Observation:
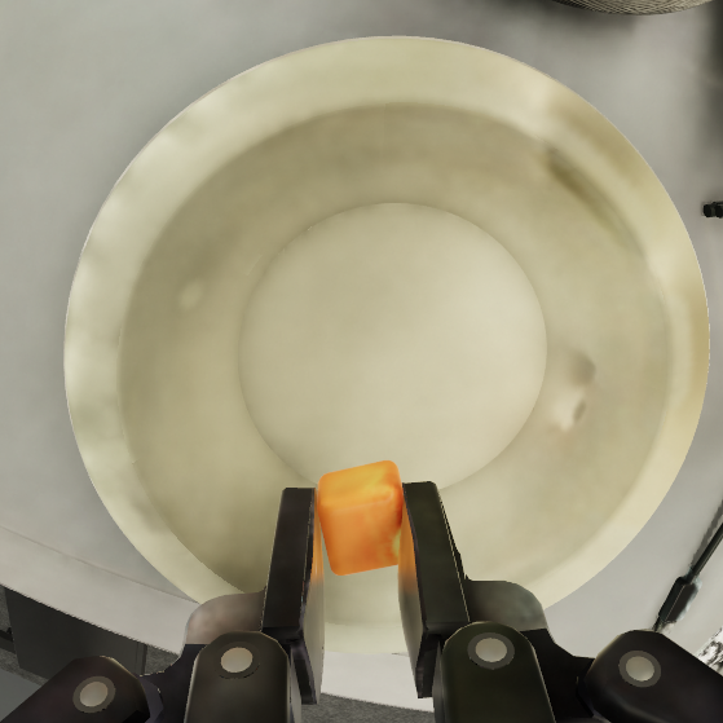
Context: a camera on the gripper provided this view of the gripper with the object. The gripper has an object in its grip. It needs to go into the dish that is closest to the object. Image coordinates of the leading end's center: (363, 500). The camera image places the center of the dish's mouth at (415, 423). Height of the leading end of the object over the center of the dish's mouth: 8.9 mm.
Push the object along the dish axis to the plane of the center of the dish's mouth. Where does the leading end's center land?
(360, 478)
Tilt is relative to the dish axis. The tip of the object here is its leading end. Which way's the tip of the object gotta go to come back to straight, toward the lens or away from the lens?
Away
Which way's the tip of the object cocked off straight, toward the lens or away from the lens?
Toward
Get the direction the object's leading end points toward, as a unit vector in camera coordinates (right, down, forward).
[-0.05, -0.55, 0.83]
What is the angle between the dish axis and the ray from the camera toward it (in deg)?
28°
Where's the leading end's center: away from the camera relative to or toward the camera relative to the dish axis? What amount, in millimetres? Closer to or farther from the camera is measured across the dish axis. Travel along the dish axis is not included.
away, 11 mm
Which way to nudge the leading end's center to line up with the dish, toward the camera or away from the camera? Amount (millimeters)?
toward, 11 mm
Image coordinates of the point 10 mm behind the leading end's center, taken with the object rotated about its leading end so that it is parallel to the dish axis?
(366, 530)
